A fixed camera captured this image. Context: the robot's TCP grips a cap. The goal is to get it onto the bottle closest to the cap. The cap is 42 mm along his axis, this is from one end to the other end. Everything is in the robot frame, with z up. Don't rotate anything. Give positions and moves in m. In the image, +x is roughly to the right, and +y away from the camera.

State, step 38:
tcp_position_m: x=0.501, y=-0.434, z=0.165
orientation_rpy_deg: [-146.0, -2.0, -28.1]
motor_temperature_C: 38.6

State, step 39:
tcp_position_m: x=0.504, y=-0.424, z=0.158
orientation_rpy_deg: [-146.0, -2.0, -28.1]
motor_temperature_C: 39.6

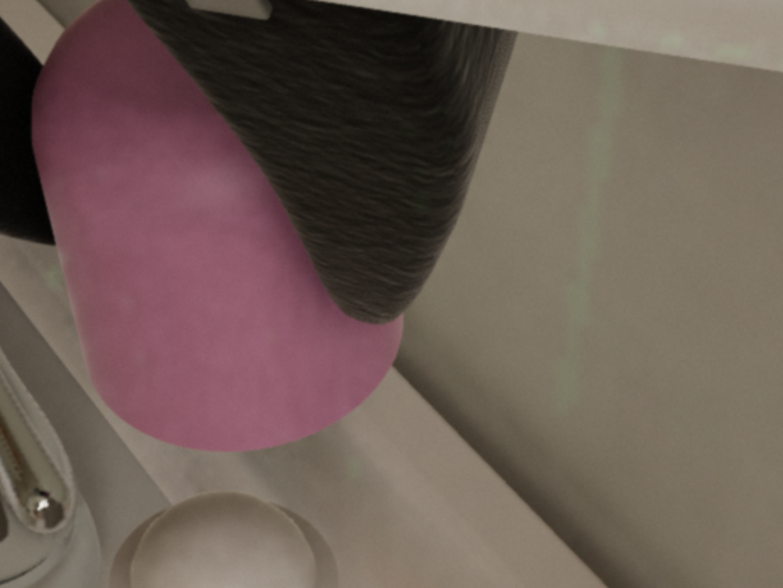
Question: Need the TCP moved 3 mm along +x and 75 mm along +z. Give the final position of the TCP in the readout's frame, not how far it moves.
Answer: x=0.507, y=-0.424, z=0.233
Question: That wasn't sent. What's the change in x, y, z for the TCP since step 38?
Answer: x=0.003, y=0.010, z=-0.007
